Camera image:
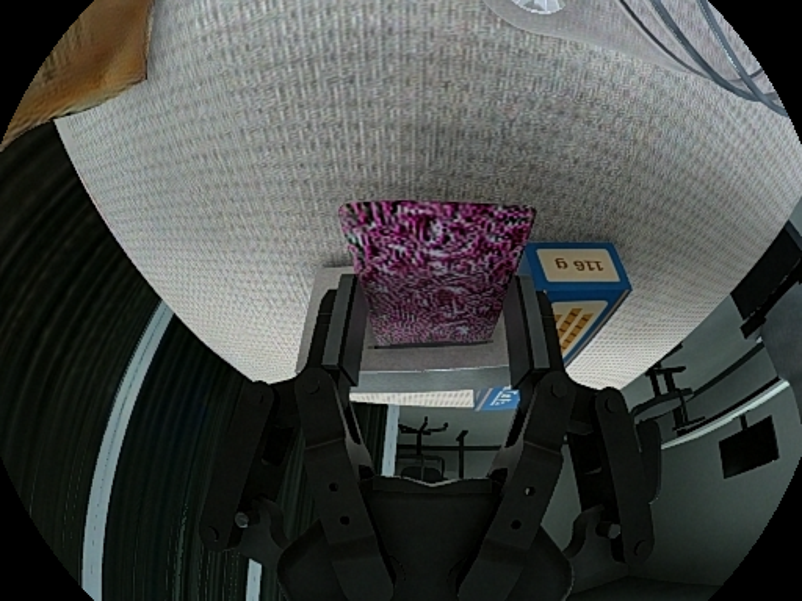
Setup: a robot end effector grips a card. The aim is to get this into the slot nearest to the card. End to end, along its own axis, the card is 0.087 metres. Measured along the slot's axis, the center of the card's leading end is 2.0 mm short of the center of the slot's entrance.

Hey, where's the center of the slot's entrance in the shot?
(430, 344)

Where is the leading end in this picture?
(434, 342)

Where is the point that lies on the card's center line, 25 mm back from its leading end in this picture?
(435, 318)

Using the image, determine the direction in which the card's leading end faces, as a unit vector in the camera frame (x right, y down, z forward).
[0.08, 0.55, 0.83]

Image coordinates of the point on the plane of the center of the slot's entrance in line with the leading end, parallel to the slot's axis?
(434, 344)

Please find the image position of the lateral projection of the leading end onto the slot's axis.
(431, 342)

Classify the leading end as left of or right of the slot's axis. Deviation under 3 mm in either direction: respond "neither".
neither

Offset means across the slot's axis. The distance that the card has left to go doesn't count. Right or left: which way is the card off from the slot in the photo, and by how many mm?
Right, 1.8 mm

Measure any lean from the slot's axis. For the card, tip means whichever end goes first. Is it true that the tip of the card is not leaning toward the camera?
Yes

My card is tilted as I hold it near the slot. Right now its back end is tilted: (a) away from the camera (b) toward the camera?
b

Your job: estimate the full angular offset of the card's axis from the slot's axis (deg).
4
